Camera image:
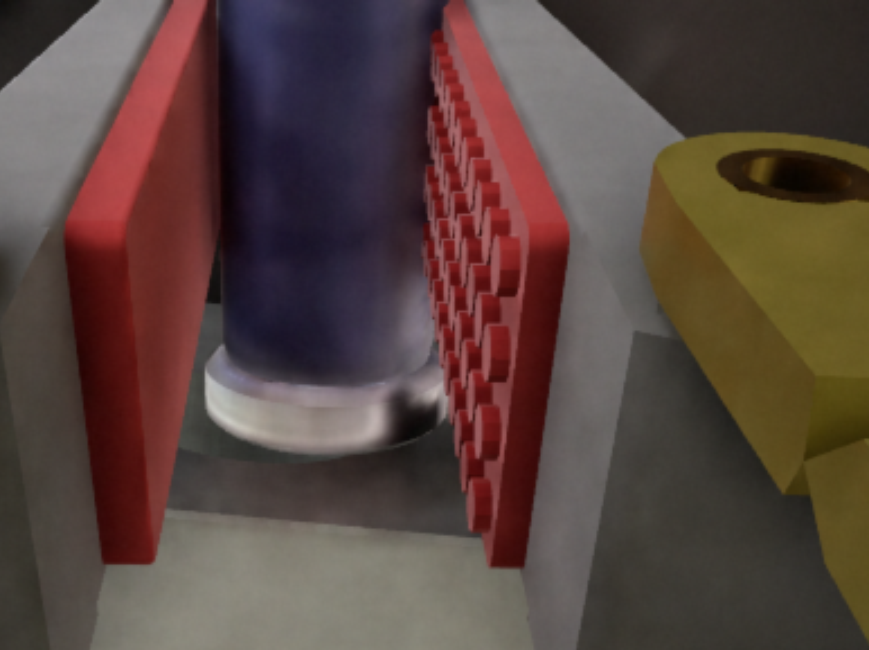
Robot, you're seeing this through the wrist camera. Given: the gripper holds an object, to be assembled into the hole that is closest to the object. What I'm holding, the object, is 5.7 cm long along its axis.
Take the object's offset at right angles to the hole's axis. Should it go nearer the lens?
No

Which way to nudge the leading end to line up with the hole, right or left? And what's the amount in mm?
7.8 mm left

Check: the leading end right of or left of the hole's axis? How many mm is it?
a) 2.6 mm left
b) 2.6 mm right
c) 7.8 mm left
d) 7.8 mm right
d

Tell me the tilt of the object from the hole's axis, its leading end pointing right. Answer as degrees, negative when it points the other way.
7

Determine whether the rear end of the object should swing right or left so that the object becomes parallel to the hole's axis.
right

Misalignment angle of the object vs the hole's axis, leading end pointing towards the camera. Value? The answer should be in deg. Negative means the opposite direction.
-3

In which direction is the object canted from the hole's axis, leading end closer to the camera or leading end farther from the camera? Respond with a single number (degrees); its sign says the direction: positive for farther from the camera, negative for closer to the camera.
3
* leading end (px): (326, 412)
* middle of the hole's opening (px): (249, 413)
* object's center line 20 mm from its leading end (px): (330, 208)
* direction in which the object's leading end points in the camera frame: [-0.01, 0.90, 0.43]
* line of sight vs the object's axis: 66°
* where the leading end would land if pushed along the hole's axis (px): (318, 466)
